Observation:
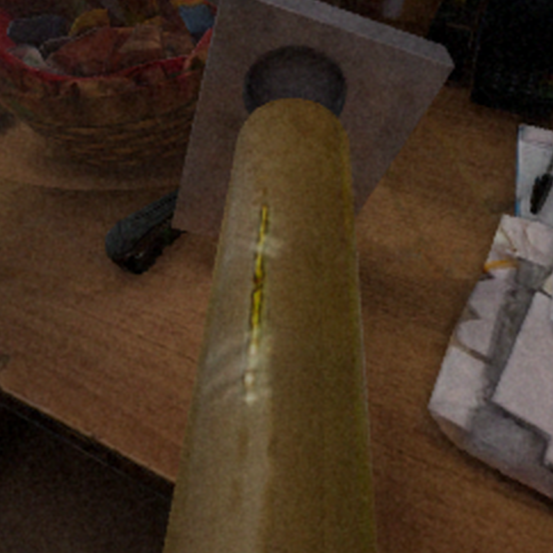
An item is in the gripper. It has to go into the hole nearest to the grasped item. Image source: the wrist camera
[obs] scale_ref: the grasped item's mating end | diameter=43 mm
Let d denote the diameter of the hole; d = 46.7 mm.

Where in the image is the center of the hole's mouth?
(294, 95)

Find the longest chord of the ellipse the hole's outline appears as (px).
104 px

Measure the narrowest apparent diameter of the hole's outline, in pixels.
92 px

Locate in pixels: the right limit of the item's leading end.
(345, 143)

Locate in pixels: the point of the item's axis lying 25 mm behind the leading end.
(290, 188)

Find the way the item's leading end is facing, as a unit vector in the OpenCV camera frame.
[0.05, -0.76, 0.64]

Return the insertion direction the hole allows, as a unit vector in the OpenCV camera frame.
[0.03, -0.70, 0.72]

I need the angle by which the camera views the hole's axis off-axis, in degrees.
31°

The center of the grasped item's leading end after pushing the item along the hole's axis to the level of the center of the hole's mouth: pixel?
(294, 93)

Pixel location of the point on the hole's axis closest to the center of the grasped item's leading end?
(292, 142)

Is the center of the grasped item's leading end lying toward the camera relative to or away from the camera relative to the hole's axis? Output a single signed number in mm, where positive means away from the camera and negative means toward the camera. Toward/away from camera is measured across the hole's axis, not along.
-1

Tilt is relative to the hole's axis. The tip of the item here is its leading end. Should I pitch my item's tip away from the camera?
Yes.

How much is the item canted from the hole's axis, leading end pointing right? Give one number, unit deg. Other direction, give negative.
+1

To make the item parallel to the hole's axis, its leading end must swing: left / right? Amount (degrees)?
left, 1°
